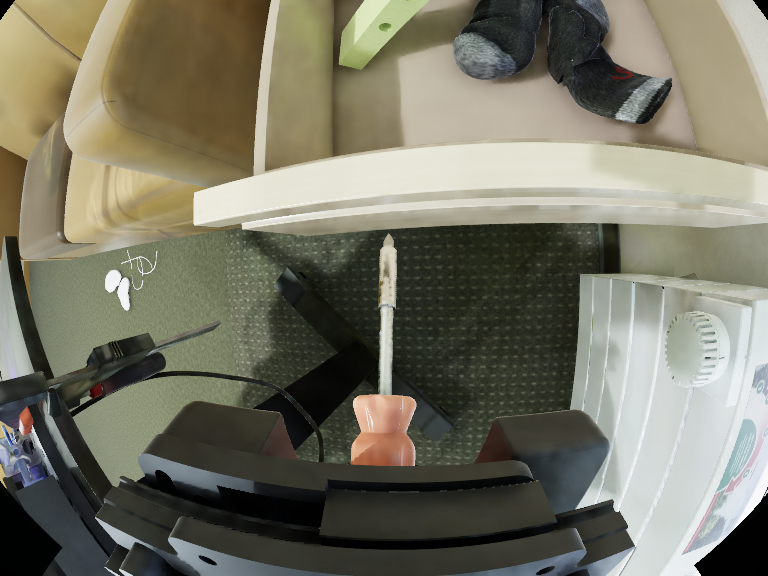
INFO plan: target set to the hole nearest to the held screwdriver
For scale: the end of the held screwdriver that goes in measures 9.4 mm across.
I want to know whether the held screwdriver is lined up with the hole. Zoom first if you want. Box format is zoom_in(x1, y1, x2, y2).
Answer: zoom_in(220, 0, 610, 390)
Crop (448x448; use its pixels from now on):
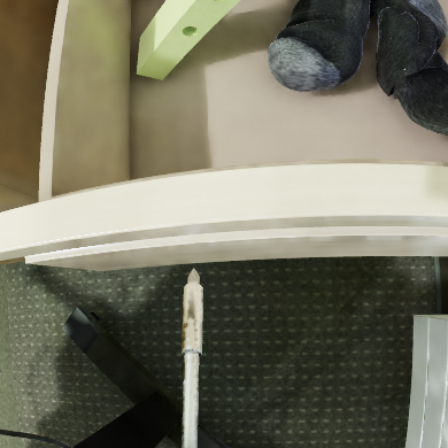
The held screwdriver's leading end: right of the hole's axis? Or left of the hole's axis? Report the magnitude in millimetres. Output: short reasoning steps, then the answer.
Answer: Leading end at [193, 268], hole at [190, 31]
Gap along the axis ≈ 149.9 mm
Pushed straight in, it lands at [198, 31]
Its miss has a component of 8.4 px right
Scale that way ≈ 1.66 px/mm
Offset = 8.4 / 1.66 = 5.1 mm
Answer: right, 5.1 mm
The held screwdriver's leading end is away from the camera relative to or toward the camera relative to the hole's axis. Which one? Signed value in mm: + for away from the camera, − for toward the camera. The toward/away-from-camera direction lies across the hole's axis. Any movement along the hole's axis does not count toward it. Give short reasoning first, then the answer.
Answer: Leading end at [193, 268], hole at [190, 31]
Gap along the axis ≈ 149.9 mm
Pushed straight in, it lands at [198, 31]
Its miss has a component of 0.4 px toward the camera
Scale that way ≈ 0.97 px/mm
Offset = 0.4 / 0.97 = 0.4 mm
Answer: -0.4
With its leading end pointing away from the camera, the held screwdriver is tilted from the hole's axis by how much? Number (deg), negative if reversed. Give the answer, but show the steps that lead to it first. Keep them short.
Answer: If it were straight, the held screwdriver would be seen about 86° from end-on
It's seen about 56° from end-on
Its tail end leans 86 - 56 = 30° toward the camera, so its leading end points away from the camera
Answer: 30
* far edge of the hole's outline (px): [190, 36]
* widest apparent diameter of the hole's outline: 17 px
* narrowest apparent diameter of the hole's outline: 10 px
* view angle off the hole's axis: 49°
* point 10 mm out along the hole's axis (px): [190, 42]
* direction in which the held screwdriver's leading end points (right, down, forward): [0.03, -0.91, 0.41]
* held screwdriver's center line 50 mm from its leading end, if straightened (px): [191, 366]
